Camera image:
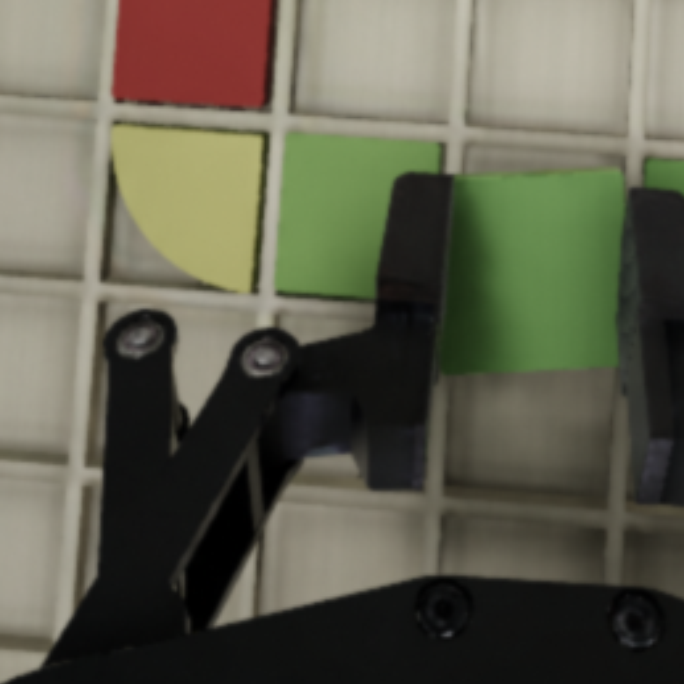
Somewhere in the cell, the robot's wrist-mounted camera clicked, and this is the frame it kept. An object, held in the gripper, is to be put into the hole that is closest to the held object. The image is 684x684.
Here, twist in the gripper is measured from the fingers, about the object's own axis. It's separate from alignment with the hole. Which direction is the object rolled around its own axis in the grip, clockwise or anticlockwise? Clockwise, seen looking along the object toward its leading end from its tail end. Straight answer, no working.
anticlockwise

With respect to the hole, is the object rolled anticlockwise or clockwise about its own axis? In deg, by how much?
anticlockwise, 6°

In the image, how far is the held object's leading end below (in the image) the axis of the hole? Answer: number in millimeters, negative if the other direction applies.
-1.5

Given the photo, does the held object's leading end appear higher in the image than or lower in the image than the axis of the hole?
higher
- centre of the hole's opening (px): (540, 232)
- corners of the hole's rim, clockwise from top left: (463, 143), (627, 154), (618, 322), (452, 310)
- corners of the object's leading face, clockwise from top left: (435, 174), (620, 166), (629, 356), (441, 366)
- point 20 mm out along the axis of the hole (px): (537, 266)
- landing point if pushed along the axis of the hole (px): (536, 222)
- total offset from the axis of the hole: 1.6 mm
